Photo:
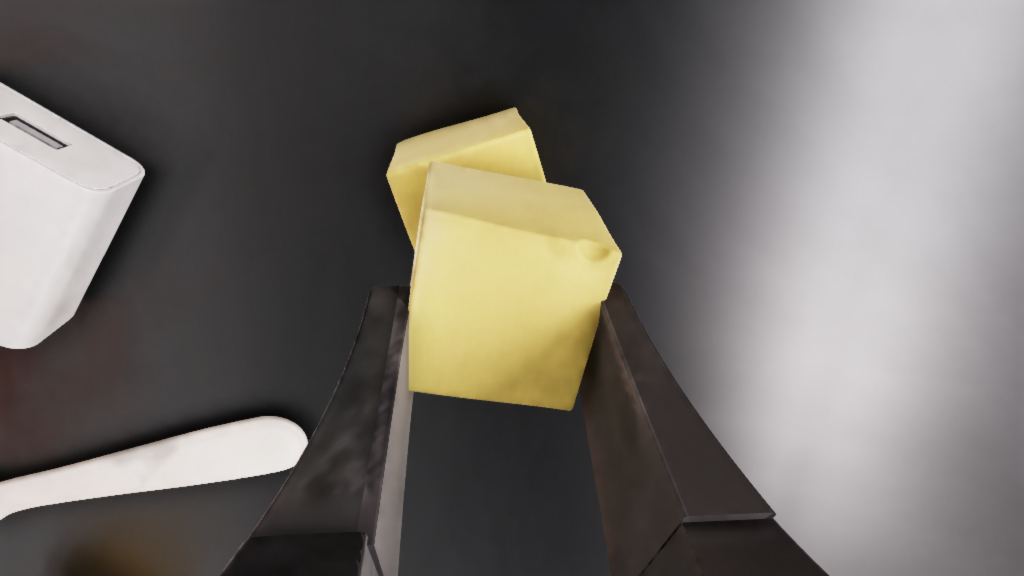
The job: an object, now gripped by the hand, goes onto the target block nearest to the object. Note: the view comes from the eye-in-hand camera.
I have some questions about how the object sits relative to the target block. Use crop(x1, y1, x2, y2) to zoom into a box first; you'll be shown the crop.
crop(280, 10, 660, 390)
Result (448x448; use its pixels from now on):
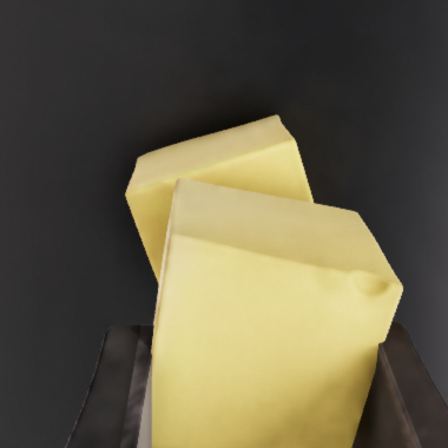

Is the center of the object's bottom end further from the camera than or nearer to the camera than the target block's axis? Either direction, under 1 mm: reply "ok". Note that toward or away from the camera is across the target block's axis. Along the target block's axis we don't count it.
further

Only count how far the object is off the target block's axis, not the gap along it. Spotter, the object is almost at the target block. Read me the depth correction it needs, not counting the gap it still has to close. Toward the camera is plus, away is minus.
+4.2 mm

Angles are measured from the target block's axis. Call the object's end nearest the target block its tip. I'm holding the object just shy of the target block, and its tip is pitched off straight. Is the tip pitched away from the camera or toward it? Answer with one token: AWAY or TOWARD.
TOWARD

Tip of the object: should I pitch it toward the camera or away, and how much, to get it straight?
Away, 2.9°

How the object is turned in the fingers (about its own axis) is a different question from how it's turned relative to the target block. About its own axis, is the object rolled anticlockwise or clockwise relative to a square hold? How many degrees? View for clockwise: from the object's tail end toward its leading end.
clockwise, 9.5°

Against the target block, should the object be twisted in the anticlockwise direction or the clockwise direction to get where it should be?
anticlockwise

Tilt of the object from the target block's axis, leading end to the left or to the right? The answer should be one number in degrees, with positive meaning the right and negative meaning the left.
-0.4

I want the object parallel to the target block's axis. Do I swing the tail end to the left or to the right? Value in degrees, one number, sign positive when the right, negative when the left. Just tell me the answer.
-0.4
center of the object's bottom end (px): (251, 281)
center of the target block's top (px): (236, 249)
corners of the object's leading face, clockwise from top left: (175, 176), (360, 209), (317, 372), (149, 348)
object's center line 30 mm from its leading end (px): (262, 355)
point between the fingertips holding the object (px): (251, 362)
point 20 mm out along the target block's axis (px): (238, 283)
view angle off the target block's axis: 16.8°
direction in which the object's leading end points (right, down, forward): [-0.08, -0.43, 0.90]
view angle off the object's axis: 22.3°
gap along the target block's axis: 8.0 mm
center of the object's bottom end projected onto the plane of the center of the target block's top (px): (250, 268)
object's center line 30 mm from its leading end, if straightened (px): (260, 346)
